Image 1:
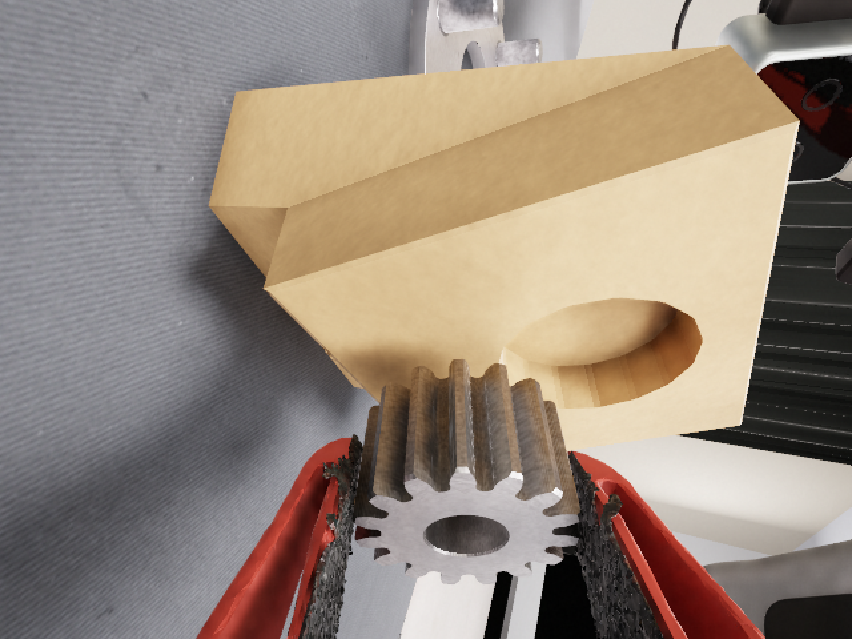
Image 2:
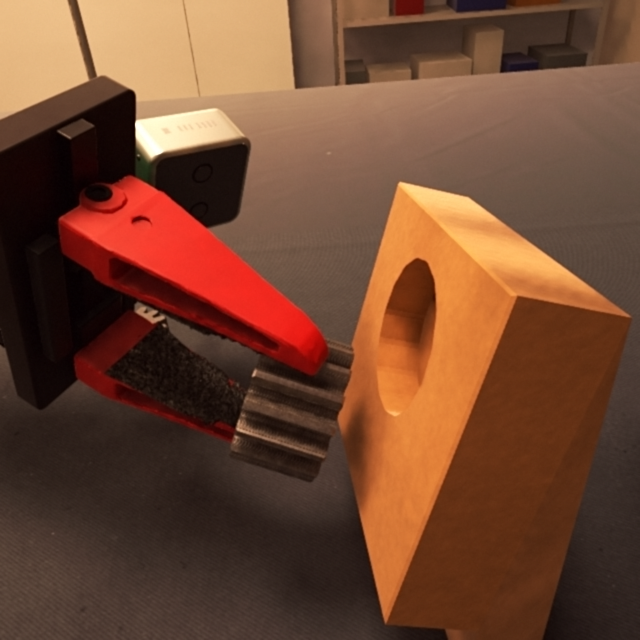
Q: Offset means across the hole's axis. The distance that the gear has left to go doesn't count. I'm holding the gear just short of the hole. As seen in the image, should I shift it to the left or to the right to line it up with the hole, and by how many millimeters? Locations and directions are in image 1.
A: To the right, 31 mm
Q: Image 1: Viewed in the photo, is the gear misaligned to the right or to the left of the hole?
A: Left
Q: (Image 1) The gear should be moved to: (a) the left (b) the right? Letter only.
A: b
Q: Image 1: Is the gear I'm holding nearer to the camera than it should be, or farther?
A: It's farther than it should be.
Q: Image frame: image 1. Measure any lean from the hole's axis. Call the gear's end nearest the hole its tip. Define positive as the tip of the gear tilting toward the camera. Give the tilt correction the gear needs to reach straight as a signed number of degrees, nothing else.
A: 12
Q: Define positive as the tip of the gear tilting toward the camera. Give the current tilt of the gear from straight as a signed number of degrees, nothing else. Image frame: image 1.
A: -12
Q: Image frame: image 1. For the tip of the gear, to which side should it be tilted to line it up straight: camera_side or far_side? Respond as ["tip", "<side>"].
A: ["tip", "camera_side"]
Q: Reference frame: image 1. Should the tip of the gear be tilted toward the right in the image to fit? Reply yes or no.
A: yes
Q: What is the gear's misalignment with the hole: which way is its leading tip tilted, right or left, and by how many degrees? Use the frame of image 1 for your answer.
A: Left, 2 degrees
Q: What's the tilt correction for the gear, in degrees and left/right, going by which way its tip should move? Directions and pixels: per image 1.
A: 2° right
